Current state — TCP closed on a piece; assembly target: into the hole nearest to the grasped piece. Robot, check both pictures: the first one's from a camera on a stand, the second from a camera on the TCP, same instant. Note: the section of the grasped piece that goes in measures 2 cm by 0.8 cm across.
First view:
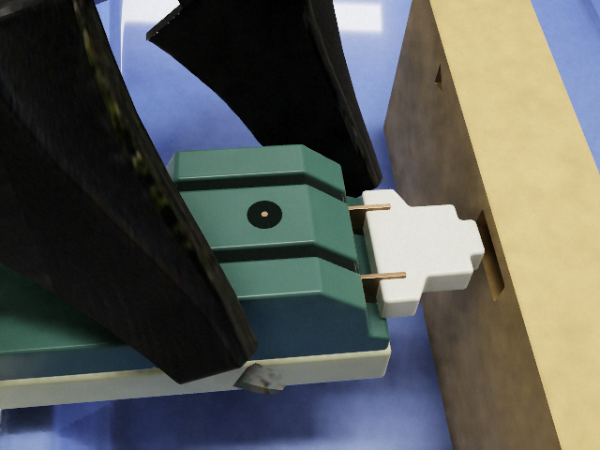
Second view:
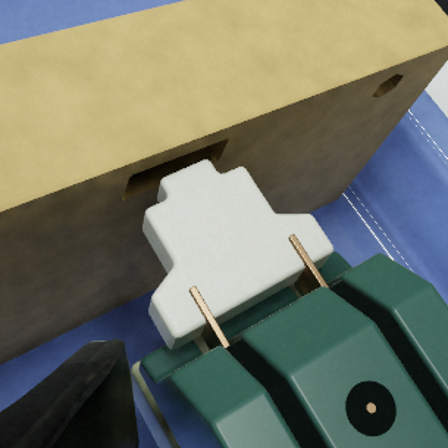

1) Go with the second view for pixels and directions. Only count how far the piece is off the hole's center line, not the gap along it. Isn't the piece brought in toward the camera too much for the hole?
Yes
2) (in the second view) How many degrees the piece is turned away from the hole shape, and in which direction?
7° counterclockwise
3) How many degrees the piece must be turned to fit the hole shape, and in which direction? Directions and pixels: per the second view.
7° clockwise
